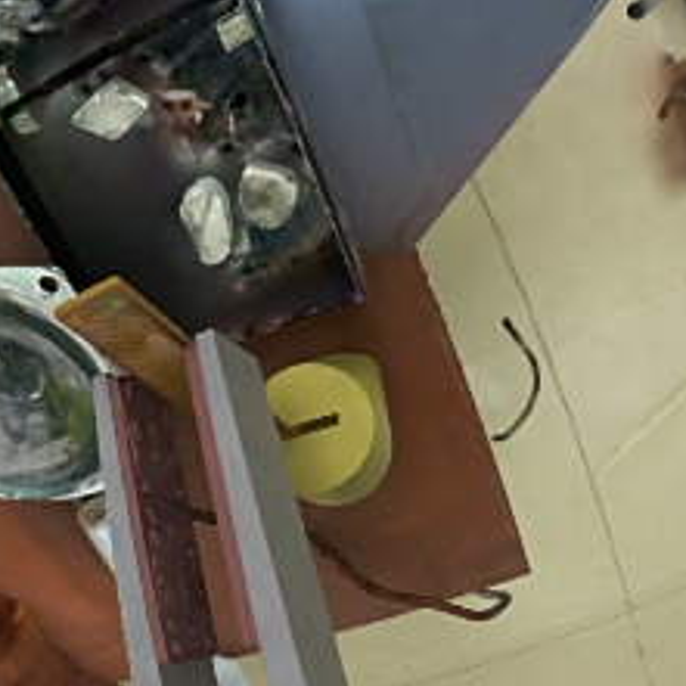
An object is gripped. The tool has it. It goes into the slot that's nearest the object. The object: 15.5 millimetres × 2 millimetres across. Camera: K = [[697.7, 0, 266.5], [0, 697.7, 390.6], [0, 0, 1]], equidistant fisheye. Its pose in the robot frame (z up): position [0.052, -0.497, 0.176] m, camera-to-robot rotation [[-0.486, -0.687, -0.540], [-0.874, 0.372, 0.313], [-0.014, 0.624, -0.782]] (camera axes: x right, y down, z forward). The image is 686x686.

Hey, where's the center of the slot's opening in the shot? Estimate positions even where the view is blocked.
(307, 427)

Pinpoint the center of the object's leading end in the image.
(268, 445)

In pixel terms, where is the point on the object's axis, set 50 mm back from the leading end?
(156, 357)

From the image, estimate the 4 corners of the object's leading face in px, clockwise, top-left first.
(240, 450), (295, 432), (297, 439), (241, 458)

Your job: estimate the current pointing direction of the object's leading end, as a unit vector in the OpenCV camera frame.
[0.42, 0.39, 0.82]

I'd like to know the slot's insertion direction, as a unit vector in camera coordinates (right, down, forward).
[0.32, 0.24, 0.92]

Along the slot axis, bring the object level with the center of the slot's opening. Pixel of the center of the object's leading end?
(272, 447)

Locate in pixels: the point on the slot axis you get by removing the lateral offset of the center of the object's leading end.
(303, 424)

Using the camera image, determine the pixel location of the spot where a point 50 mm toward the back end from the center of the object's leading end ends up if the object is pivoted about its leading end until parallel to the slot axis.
(180, 397)

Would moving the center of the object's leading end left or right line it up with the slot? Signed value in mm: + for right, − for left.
9.1

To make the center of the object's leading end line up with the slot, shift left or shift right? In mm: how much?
Right, 9.1 mm

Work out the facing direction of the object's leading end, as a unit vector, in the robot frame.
[-0.92, 0.03, -0.40]

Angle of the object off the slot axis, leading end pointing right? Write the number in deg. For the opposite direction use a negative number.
7

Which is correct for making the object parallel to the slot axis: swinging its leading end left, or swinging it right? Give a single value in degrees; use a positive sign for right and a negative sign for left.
-7

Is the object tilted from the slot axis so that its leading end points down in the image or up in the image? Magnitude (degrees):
Down, 10°

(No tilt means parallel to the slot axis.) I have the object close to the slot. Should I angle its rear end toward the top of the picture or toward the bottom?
Bottom

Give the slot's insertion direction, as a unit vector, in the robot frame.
[-0.82, 0.10, -0.57]

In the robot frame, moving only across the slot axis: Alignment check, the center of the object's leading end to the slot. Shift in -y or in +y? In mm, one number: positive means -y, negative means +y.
9.9

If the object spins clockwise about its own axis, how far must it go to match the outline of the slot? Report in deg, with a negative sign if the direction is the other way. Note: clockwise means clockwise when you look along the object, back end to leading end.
1

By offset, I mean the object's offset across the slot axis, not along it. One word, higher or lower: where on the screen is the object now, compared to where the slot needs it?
lower

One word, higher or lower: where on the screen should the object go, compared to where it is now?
higher

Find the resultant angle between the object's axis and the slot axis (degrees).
12°
